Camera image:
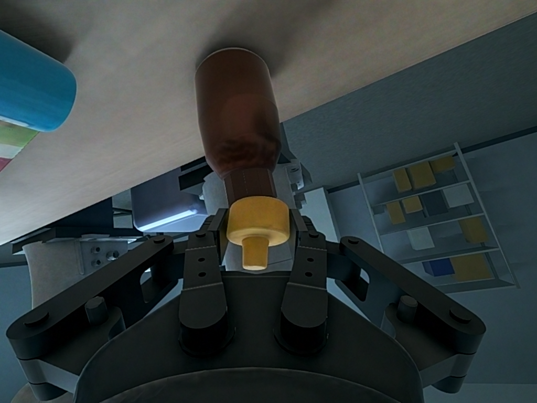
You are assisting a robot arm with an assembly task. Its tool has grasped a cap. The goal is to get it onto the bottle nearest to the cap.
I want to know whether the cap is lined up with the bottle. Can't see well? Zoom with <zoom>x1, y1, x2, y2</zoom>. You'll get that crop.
<zoom>200, 160, 330, 290</zoom>
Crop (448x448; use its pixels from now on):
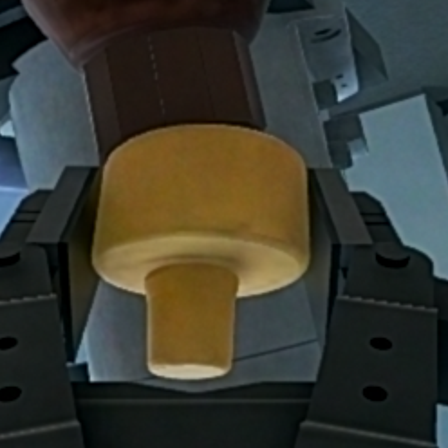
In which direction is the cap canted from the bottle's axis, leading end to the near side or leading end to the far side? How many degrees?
14° to the far side
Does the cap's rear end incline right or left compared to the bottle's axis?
Left
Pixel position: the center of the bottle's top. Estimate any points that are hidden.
x=182, y=145
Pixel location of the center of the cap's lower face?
x=205, y=168
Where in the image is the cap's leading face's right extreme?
x=305, y=165
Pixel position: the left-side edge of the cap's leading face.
x=106, y=171
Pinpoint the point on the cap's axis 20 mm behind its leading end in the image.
x=205, y=264
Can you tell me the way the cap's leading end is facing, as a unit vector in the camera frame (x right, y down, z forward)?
[-0.01, -0.89, 0.45]
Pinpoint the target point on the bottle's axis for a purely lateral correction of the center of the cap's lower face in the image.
x=188, y=174
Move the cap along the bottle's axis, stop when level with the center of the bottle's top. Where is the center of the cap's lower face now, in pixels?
x=199, y=139
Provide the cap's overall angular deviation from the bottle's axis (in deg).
18
